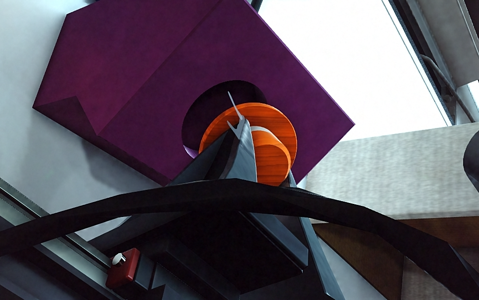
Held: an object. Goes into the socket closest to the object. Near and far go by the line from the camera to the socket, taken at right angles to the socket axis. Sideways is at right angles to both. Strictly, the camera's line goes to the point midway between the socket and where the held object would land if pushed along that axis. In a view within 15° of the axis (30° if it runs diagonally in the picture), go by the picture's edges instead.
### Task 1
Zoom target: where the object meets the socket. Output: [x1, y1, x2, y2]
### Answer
[120, 50, 320, 250]
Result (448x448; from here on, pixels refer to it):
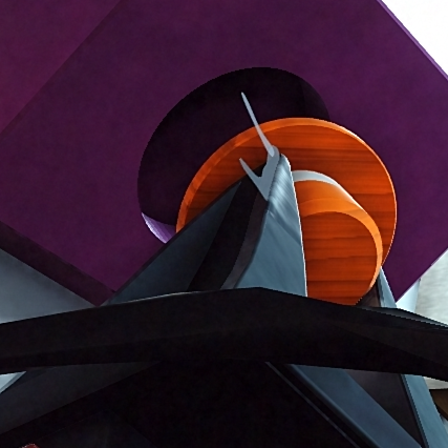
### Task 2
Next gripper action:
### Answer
Tilt the object's back end 14.3 deg farther from the camera, pivoting on its leading end. Shift the object 0.5 mm right and 0.8 mm farther from the camera. Then push it straight in.
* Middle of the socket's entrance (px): (237, 165)
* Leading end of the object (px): (285, 224)
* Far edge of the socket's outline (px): (287, 222)
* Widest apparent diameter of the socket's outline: 216 px
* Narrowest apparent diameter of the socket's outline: 161 px
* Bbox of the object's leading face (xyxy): [176, 116, 389, 325]
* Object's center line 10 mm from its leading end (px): (307, 250)
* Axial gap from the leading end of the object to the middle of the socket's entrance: 19.1 mm
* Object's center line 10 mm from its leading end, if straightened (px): (316, 259)
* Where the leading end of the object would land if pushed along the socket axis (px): (233, 164)
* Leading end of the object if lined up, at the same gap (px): (290, 225)
